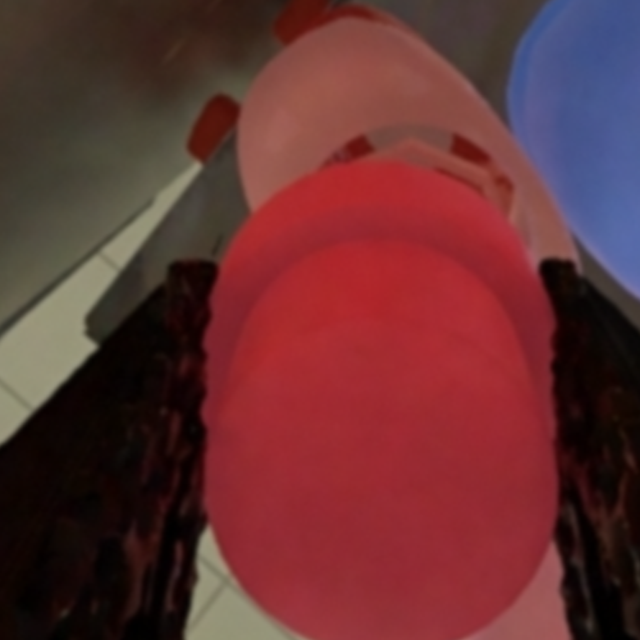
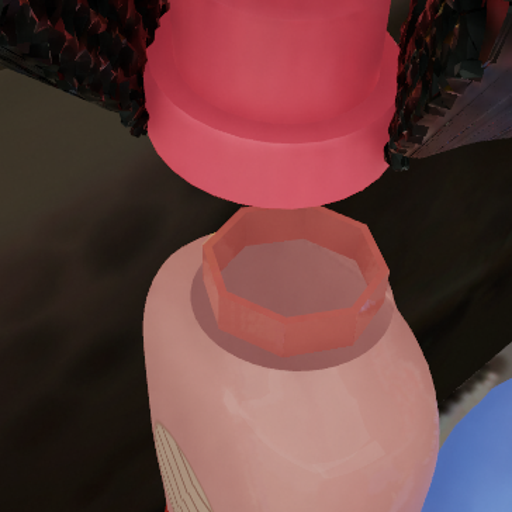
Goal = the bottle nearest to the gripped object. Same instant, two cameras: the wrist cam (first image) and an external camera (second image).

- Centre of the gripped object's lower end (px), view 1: (378, 327)
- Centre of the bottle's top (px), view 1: (412, 259)
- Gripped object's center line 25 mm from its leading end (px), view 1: (379, 478)
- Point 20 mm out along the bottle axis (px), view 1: (418, 309)
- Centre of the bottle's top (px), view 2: (296, 257)
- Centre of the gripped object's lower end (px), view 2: (276, 117)
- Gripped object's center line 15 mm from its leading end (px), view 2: (280, 29)
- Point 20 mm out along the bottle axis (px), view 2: (304, 158)
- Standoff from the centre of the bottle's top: 0.0265 m
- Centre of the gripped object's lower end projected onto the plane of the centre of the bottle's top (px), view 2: (269, 253)
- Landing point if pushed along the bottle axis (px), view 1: (379, 258)
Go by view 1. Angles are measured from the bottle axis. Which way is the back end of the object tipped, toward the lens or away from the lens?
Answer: Away from the lens
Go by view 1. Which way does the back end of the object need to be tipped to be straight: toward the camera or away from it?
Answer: The back end needs to be tipped toward the camera.
